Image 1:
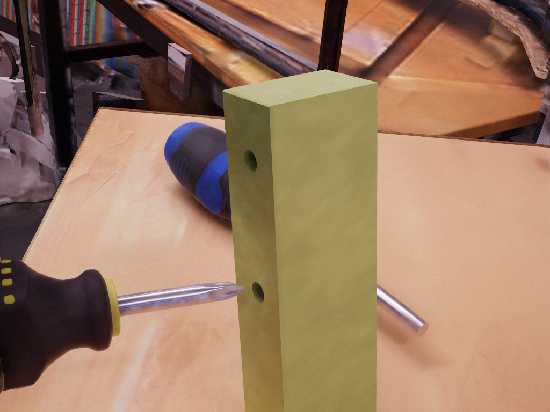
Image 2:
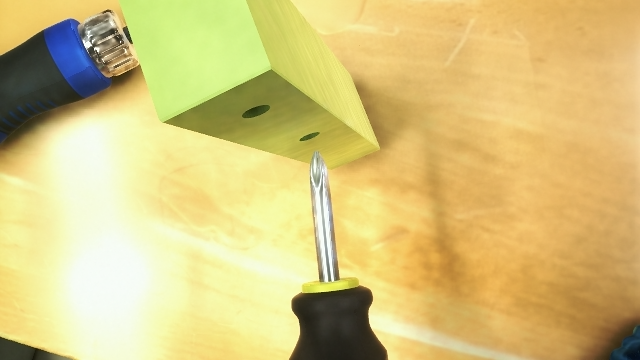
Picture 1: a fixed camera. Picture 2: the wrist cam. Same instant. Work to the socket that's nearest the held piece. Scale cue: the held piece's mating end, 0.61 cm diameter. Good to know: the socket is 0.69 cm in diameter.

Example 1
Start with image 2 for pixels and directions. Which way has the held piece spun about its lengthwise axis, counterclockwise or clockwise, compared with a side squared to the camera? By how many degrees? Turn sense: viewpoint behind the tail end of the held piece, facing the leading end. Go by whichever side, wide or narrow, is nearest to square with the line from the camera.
Counterclockwise, 19°

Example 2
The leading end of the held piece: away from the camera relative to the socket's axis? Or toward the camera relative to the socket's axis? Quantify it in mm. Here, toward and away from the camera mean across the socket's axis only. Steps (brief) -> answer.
Image 2: leading end at (316, 151), socket at (309, 136)
Image 1: leading end at (243, 288), socket at (258, 292)
Let g be the gap along the axis, d the offset away from image 2's camera, and s the offset to the right in image 2
s ≈ 0.4 mm
In image 2 it looks 5.0 mm out along the axis: 0.97 g + 0.23 d = 5.0
In image 1 it looks -2.9 mm across the axis (down is positive): 0.71 d + 0.7 s = -2.9
Solving: g = 6.2 mm, d = -4.5 mm
Answer: Toward, 4.5 mm
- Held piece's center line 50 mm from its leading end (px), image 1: (76, 312)
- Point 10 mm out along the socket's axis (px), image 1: (231, 302)
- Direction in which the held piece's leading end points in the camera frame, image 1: [0.94, -0.11, 0.32]
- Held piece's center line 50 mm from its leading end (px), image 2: (332, 319)
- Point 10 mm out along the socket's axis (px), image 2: (320, 165)
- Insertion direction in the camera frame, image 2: [-0.35, -0.92, 0.14]
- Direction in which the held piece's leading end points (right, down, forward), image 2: [-0.10, -0.99, 0.14]
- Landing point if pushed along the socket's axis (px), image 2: (309, 133)
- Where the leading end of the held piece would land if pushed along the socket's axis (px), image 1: (259, 282)

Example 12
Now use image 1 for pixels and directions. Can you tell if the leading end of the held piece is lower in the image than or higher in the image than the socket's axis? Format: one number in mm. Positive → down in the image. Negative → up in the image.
-2.9

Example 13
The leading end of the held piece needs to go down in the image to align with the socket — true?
Yes
